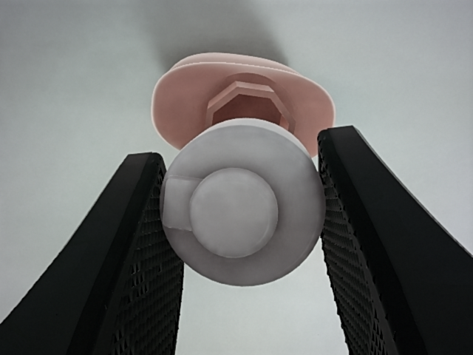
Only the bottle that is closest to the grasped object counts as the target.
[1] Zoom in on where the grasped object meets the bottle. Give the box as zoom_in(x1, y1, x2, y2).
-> zoom_in(40, 0, 320, 280)
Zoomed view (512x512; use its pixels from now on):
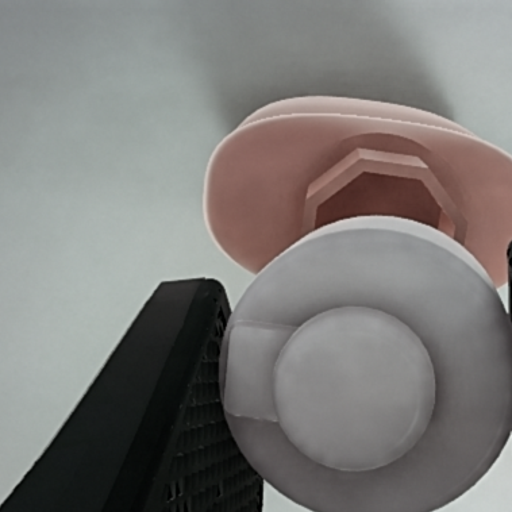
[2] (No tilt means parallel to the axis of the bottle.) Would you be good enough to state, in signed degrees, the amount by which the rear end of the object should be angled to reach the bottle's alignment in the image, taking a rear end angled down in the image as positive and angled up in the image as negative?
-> +5°
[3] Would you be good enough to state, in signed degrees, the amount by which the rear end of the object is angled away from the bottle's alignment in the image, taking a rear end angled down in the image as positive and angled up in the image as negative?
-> -5°
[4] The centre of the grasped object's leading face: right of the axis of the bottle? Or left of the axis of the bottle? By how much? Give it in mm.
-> left, 1.4 mm
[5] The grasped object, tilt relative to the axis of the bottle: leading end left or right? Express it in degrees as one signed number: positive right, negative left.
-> 6
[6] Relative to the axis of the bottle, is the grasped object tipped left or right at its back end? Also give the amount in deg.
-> left, 6°
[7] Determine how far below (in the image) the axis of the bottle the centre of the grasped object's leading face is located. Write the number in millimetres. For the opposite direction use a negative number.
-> 6.6
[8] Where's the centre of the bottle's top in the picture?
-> [382, 243]
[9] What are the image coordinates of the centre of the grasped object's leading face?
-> [377, 344]
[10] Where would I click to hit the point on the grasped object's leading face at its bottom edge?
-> [376, 466]
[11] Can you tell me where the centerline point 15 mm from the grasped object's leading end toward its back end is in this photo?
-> [367, 386]
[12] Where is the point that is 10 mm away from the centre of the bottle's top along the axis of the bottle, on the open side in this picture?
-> [387, 262]
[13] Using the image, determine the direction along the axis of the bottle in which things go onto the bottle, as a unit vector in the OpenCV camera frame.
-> [-0.03, -0.28, 0.96]
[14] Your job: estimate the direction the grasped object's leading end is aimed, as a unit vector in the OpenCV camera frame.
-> [0.08, -0.20, 0.98]
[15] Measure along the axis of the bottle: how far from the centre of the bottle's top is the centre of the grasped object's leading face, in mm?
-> Can't tell exactly when looking along the axis: probably 16 to 27 mm. A side view would help.
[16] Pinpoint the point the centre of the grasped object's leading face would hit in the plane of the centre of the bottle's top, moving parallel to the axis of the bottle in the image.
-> [370, 298]
